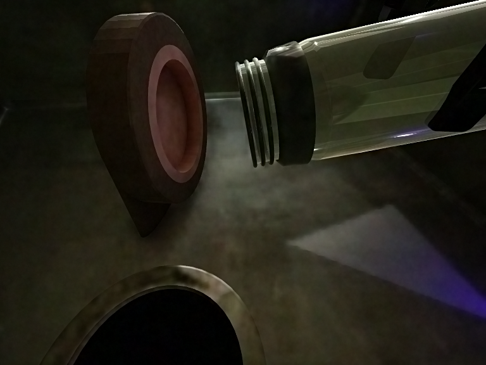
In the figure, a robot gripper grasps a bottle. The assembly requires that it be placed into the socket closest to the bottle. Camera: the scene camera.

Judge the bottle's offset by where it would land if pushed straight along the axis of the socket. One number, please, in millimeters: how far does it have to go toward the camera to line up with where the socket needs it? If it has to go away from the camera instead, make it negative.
+6 mm

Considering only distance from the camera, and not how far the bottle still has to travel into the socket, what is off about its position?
It is too far from the camera

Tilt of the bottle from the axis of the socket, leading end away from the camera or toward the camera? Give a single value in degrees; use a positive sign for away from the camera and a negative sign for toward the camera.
-6

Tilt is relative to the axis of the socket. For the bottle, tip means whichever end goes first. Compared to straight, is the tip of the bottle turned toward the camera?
Yes

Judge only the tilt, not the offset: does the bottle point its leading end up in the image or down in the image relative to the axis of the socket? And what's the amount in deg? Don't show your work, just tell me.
Down, 11 deg

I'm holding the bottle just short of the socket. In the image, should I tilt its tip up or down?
Up
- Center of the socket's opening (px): (183, 120)
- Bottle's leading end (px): (244, 118)
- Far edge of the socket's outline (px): (200, 120)
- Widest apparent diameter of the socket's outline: 113 px
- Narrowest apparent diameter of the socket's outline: 43 px
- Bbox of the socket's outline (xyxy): [156, 59, 200, 172]
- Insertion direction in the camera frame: [-0.99, -0.04, 0.11]
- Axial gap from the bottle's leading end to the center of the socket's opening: 37 mm
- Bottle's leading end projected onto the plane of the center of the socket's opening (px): (187, 118)
